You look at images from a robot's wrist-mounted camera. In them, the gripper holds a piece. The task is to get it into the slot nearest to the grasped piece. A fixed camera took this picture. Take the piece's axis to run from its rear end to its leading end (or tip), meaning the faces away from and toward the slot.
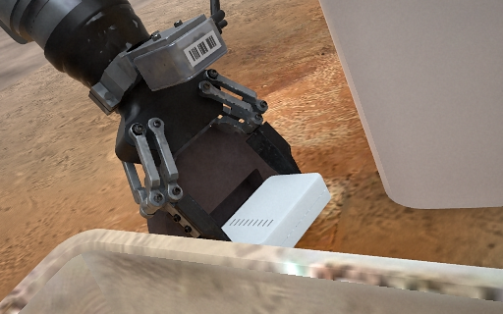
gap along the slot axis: 23.9 mm
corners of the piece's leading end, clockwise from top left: (268,176), (279,198), (222,263), (208,240)
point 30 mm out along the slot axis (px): (262,207)
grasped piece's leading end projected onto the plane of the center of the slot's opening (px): (224,218)
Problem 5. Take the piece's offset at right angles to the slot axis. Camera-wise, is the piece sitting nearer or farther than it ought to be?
nearer
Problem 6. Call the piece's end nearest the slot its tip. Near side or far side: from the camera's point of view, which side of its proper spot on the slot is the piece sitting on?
Near side
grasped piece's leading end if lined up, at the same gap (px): (256,207)
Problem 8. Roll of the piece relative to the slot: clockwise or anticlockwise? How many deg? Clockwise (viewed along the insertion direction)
1 degree anticlockwise
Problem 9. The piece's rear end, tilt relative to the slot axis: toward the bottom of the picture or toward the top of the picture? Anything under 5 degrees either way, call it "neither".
neither
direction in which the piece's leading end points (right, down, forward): [-0.71, 0.07, 0.70]
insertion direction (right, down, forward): [-0.71, 0.09, 0.70]
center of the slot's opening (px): (234,208)
